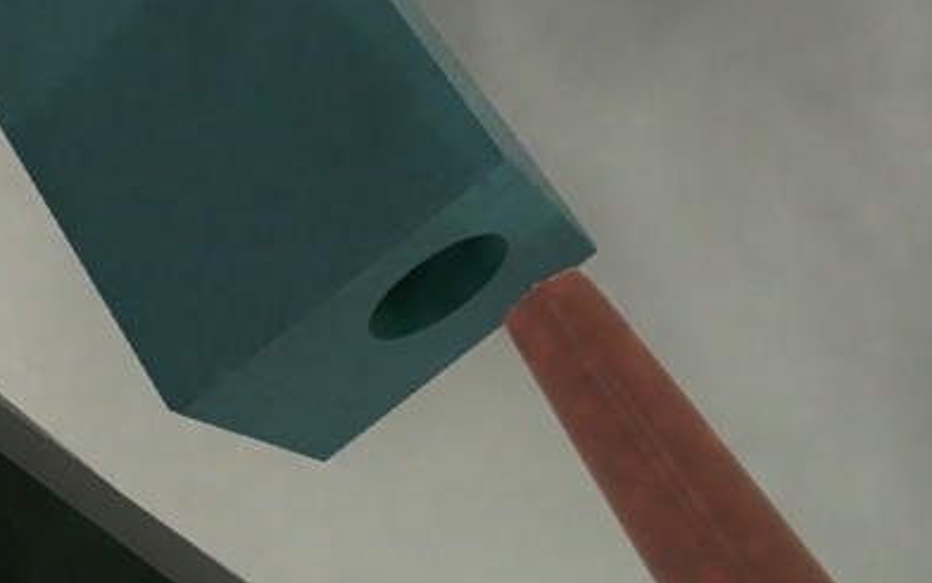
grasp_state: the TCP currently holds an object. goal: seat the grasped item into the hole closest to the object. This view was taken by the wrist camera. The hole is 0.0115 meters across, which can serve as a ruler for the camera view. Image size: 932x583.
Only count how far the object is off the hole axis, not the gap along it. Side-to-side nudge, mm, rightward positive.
-5.4 mm
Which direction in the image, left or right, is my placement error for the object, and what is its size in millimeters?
Right, 5.4 mm
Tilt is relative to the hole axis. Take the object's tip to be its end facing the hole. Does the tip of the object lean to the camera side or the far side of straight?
It leans to the camera side, by 9°.
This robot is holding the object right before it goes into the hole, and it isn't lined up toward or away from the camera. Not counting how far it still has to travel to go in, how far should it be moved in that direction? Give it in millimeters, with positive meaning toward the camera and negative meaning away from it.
-8.4 mm
